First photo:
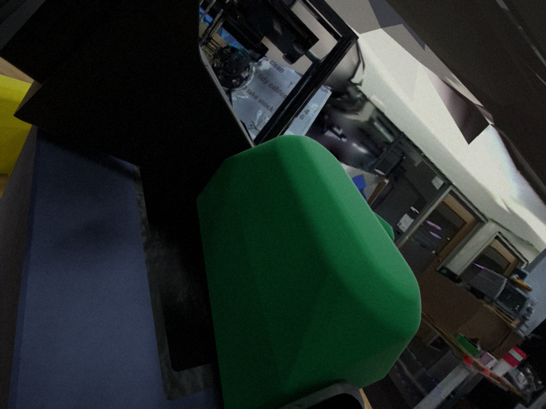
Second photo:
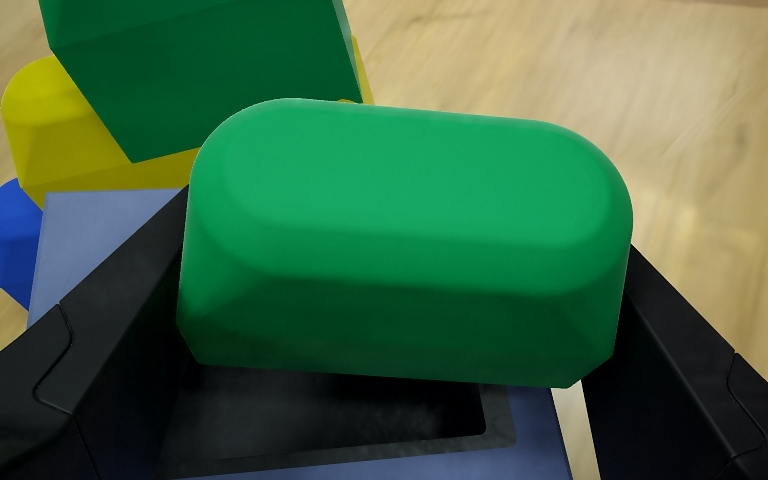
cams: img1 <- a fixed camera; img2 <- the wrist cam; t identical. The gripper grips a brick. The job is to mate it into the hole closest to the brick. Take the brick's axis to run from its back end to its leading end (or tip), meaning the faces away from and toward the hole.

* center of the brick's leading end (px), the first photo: (254, 287)
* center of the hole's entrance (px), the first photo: (200, 252)
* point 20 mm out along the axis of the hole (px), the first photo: (239, 216)
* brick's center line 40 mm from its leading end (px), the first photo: (351, 199)
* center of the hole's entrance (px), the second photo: (296, 359)
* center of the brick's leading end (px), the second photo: (390, 289)
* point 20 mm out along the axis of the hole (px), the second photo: (298, 312)
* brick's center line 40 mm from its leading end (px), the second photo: (421, 174)
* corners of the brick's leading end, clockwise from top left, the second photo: (221, 196), (560, 224), (572, 389), (193, 364)
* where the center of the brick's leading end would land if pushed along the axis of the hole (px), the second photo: (384, 311)
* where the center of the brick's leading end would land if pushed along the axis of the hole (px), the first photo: (235, 301)
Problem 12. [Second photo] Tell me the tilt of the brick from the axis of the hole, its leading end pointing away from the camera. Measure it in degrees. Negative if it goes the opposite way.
5
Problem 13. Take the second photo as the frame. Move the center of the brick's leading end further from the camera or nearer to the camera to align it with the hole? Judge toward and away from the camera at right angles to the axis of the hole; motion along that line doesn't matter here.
nearer
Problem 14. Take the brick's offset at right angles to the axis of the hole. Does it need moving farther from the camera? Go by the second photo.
No.
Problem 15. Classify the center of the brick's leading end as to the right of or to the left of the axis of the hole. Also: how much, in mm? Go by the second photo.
right, 14 mm
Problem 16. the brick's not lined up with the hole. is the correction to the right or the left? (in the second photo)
to the left
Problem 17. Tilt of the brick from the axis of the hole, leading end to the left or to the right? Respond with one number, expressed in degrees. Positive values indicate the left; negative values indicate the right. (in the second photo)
-1
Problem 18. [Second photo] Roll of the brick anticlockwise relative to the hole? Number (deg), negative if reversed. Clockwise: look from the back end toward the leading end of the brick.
-9
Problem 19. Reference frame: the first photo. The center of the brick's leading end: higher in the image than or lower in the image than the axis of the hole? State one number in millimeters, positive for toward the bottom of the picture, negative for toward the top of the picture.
19
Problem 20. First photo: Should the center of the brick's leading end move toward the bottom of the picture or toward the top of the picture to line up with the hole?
up
